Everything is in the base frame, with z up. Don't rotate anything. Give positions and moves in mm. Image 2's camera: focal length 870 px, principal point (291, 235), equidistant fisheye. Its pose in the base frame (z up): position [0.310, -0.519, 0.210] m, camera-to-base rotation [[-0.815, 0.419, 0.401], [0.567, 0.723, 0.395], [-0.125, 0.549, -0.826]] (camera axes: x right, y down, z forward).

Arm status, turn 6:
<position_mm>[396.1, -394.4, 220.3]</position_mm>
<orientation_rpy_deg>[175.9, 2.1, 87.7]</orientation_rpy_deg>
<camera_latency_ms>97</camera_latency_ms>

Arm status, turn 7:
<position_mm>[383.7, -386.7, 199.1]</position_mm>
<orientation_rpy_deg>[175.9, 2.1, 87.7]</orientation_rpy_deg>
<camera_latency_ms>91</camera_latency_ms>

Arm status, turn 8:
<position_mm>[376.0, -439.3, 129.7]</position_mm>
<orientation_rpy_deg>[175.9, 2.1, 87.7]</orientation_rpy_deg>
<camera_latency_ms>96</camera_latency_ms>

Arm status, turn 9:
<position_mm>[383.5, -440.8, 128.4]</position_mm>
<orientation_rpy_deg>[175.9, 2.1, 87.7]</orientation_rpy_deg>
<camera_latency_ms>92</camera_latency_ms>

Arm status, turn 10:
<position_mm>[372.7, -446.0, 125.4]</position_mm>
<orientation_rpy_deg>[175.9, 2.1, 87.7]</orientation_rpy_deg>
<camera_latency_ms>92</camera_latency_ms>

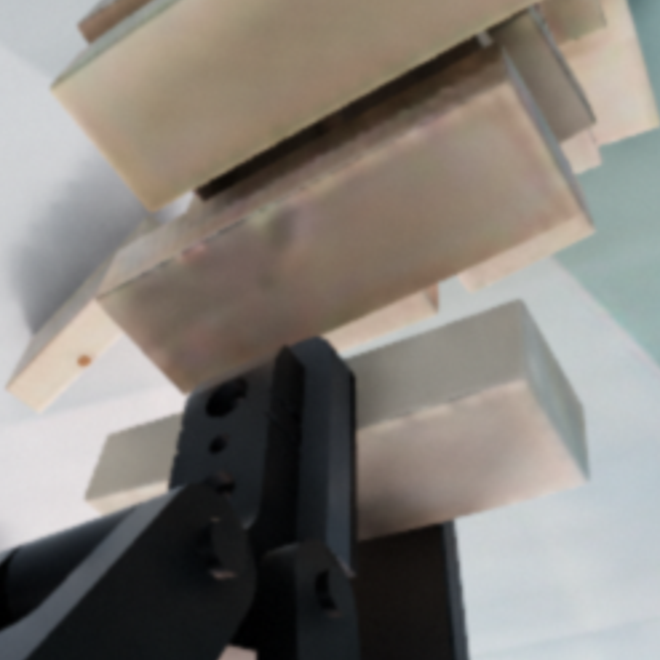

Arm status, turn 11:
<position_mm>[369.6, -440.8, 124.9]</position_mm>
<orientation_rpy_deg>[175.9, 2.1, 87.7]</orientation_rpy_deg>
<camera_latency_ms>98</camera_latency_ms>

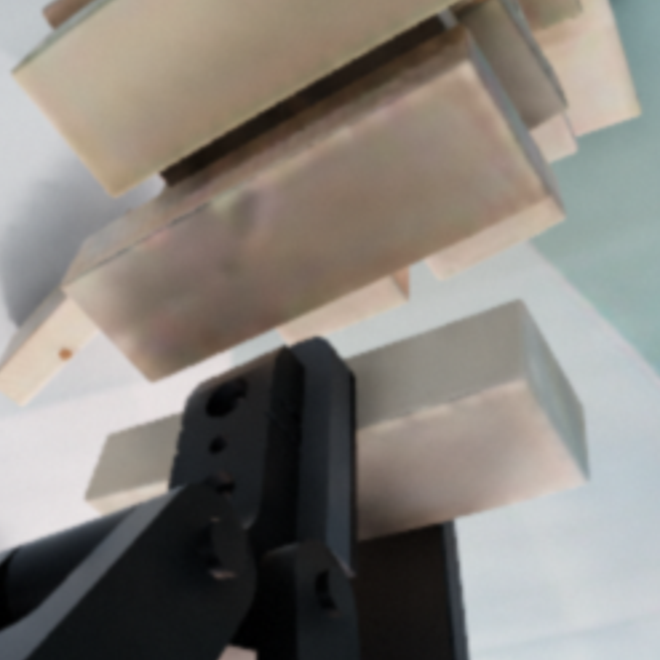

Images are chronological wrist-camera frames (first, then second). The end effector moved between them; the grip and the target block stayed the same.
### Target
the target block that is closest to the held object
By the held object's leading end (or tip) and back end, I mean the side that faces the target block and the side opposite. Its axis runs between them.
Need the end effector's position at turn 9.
[383.5, -440.8, 128.4]
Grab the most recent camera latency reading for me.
98 ms
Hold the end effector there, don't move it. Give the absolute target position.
[369.6, -440.8, 124.9]
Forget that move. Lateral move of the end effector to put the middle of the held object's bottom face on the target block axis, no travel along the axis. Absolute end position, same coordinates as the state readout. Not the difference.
[361.3, -466.9, 124.9]
